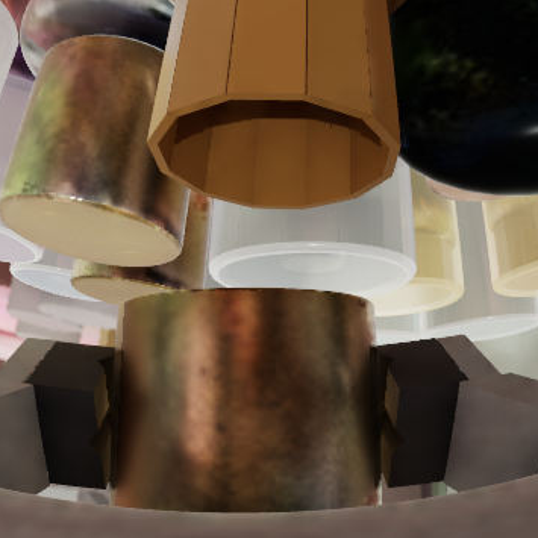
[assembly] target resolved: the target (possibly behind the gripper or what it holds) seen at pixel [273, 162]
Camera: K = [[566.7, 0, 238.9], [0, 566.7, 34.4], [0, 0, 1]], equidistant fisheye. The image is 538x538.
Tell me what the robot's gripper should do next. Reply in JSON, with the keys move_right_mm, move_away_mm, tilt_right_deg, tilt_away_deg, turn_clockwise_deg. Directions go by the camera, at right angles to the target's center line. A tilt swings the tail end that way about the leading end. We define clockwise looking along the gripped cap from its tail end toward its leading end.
{"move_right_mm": 2.6, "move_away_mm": -21.9, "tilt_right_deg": -4, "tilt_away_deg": -1, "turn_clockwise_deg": 0}

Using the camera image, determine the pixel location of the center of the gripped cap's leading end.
(246,314)

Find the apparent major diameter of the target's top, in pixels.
251 px

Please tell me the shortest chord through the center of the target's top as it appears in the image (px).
116 px

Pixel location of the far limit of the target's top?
(269,210)

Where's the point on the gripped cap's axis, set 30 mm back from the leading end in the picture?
(246,499)

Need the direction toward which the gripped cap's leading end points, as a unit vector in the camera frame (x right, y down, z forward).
[0.00, -0.78, 0.62]

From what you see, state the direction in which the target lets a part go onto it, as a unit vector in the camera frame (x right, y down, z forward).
[0.07, -0.77, 0.64]

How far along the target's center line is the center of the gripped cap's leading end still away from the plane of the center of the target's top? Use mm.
17 mm

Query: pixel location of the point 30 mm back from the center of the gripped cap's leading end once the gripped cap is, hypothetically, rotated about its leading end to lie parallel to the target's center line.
(231,499)

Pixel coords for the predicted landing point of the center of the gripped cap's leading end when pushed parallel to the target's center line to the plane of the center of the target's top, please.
(253,219)

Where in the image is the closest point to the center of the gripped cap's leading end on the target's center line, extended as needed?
(267,280)
